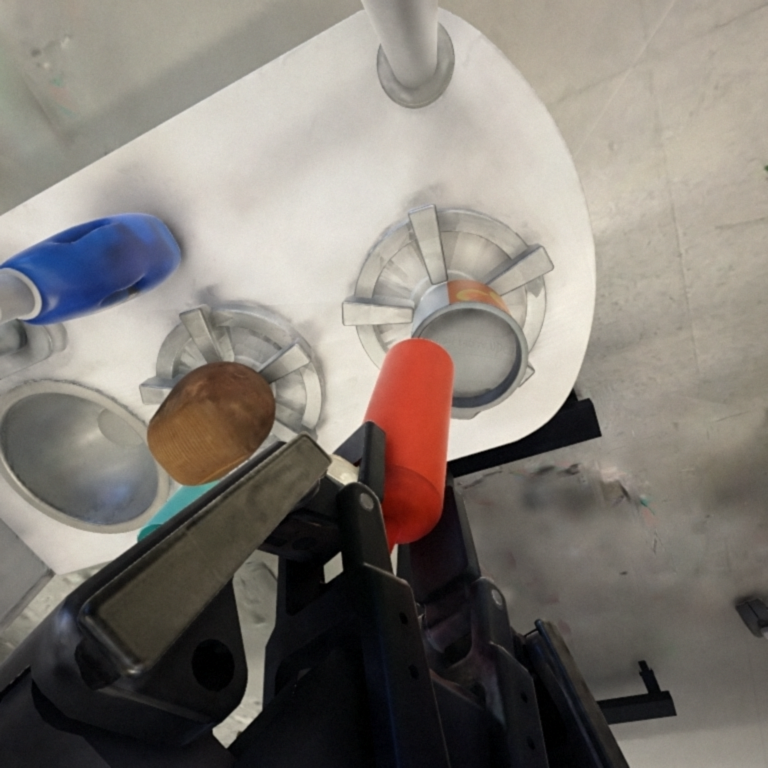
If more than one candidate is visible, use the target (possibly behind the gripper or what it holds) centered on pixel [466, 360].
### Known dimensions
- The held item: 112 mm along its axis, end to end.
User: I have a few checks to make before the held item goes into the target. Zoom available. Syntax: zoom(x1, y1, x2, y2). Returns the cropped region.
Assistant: zoom(230, 200, 580, 550)
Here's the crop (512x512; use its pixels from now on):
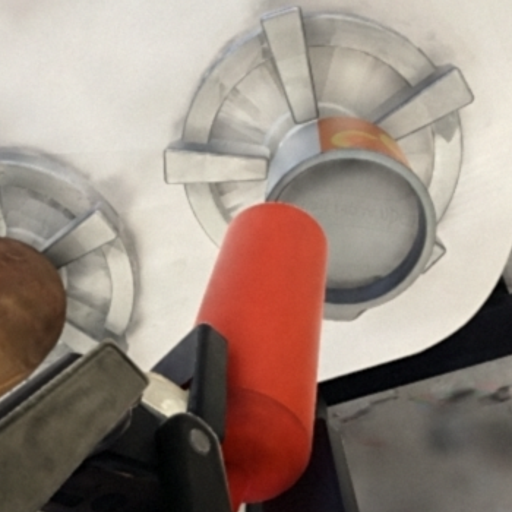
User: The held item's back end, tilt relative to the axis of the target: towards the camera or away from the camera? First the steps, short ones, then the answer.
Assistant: Leading end at (275, 245)
50 mm back along its center line: (254, 345)
If it were straight, that would be at (273, 323)
The difference has a component of 21.8 px away from the camera
At about 3.24 px/mm, that's 21.8 / 3.24 = 6.7 mm
Its back end leans asin(6.7 / 50) = 8° that way, so its leading end points towards the camera
Answer: Away
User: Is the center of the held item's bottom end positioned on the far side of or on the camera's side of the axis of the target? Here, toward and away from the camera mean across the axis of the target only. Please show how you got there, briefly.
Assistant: Leading end at (275, 245), target at (346, 234)
Gap along the axis ≈ 31.1 mm
Pushed straight in, it lands at (276, 211)
Its miss has a component of 30.6 px towards the camera
Scale that way ≈ 2.49 px/mm
Offset = 30.6 / 2.49 = 12.3 mm
Answer: Camera's side
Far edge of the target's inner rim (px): (351, 303)
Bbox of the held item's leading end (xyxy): [225, 200, 327, 287]
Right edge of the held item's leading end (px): (327, 243)
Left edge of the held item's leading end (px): (225, 247)
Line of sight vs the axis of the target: 24 deg
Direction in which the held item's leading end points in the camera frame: [0.18, -0.56, 0.81]
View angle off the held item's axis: 33 deg
